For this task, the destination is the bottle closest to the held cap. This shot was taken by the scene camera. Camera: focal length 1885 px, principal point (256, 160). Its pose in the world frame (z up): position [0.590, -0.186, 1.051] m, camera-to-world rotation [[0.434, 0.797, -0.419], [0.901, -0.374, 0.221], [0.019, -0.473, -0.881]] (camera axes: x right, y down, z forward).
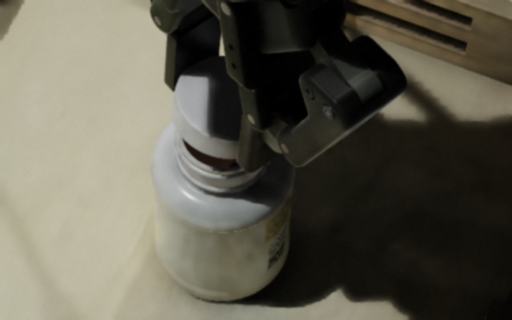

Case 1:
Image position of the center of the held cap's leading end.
(223, 115)

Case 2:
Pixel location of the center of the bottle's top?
(223, 131)

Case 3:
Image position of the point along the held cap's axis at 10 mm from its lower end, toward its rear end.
(228, 99)

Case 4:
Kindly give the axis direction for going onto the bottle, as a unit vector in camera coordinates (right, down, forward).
[-0.02, 0.47, 0.88]

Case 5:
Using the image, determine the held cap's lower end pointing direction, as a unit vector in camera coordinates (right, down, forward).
[-0.20, 0.58, 0.79]

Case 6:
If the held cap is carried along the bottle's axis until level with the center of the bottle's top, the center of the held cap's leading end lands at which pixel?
(223, 130)

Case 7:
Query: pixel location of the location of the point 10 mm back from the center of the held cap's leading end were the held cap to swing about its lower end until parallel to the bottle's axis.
(224, 102)

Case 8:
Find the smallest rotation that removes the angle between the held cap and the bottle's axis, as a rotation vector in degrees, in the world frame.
[13, 2, 0]

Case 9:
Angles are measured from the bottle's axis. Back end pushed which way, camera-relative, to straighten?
Toward the camera.

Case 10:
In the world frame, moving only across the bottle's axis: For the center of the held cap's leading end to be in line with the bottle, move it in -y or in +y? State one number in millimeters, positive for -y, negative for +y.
+0.3

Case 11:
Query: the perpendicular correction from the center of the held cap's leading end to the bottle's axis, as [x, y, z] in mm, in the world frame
[0.1, -0.3, 0.0]

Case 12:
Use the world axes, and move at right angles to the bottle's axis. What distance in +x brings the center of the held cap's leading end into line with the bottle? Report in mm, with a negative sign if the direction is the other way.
+0.1

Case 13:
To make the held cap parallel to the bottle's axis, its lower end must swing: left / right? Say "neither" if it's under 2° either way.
right

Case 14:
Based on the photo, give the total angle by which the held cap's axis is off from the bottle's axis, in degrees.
13°

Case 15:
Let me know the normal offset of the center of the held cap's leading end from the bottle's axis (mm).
0.3 mm
